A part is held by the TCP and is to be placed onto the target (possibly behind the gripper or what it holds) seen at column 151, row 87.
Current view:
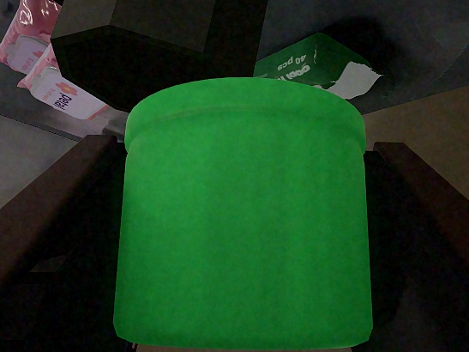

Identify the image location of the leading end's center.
(245,134)
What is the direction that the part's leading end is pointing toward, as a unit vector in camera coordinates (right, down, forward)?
[0.02, -0.95, 0.33]
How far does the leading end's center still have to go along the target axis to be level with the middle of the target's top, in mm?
2.5 mm
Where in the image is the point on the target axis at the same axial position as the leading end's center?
(146,105)
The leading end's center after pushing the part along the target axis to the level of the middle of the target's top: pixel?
(248,116)
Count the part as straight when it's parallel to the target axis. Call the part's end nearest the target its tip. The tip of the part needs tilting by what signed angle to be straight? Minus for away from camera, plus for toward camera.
+3°
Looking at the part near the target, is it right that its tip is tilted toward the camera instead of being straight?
No
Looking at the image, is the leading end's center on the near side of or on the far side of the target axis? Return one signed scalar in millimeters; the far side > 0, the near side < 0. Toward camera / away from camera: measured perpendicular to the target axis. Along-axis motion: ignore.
+1.9
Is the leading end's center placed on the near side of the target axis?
No
